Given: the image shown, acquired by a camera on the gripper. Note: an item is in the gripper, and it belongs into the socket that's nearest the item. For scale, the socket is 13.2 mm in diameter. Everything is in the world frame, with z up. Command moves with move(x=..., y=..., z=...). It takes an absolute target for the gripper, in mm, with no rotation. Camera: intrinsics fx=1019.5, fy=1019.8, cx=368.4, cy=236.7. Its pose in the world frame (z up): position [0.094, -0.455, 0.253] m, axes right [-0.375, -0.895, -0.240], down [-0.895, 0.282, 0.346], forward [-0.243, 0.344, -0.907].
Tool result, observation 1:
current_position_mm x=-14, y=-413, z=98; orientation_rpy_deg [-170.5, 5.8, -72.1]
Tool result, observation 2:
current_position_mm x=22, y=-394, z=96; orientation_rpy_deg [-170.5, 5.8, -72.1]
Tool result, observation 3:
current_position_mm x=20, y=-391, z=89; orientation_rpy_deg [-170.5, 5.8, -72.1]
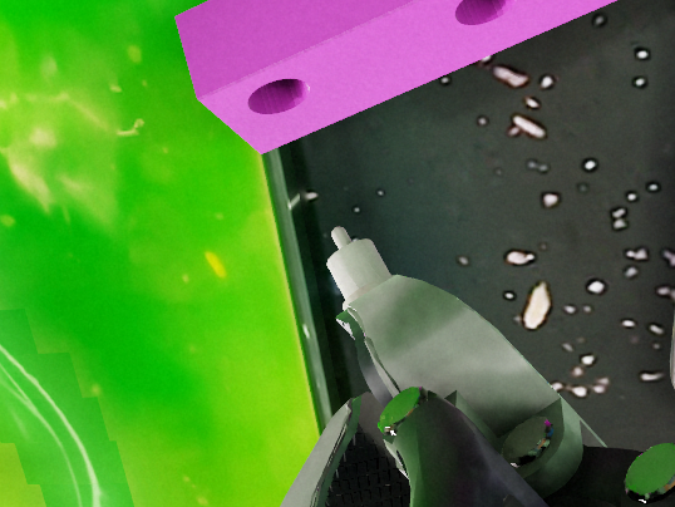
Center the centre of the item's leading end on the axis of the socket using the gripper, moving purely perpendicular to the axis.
move(x=20, y=-388, z=89)

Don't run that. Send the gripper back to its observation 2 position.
move(x=22, y=-394, z=96)

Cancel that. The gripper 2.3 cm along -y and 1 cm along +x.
move(x=30, y=-414, z=89)

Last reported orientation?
[-170.5, 5.8, -72.1]
